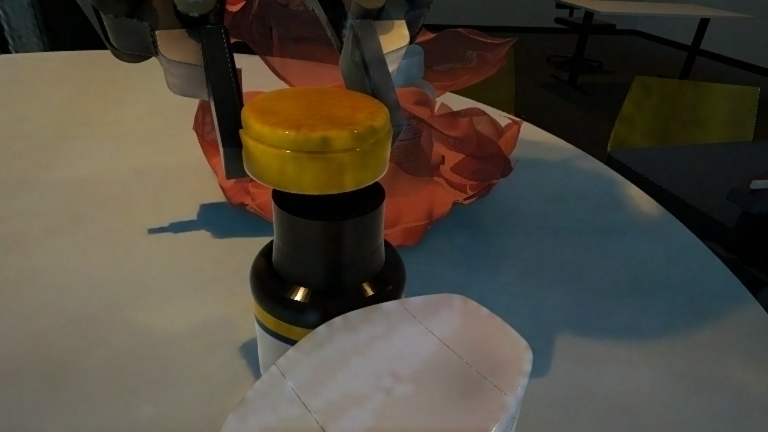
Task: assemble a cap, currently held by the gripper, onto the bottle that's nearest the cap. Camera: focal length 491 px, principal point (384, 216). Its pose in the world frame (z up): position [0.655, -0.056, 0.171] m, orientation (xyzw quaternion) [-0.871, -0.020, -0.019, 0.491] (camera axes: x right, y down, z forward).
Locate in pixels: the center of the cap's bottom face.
(317, 159)
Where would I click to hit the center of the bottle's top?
(329, 191)
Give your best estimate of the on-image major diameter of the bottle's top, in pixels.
115
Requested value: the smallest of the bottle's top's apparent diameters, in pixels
54
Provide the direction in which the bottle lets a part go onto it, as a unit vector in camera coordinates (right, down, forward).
[-0.05, 0.85, 0.52]
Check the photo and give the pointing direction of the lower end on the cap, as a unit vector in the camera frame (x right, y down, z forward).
[-0.06, 0.85, 0.52]
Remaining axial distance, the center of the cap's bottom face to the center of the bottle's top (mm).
7.2 mm
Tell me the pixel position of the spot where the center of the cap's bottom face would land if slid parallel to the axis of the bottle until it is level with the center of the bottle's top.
(317, 182)
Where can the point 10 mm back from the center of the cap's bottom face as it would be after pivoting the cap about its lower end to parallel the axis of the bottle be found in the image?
(316, 125)
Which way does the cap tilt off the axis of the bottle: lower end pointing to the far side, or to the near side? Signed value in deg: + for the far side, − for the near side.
0
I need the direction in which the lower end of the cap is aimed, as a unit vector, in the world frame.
[-0.01, 0.00, -1.00]
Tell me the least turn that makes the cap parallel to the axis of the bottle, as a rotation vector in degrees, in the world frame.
[0, 0, 0]
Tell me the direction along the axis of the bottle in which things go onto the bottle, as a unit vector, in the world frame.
[0.00, 0.00, -1.00]
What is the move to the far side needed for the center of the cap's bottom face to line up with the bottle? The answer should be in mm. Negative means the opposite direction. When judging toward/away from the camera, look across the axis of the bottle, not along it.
-5.3
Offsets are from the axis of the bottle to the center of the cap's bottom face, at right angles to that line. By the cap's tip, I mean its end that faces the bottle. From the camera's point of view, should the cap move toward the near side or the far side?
Toward the near side.
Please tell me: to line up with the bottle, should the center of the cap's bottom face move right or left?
right
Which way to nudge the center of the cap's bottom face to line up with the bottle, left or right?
right
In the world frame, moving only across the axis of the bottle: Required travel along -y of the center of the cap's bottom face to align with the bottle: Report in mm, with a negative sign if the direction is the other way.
4.9
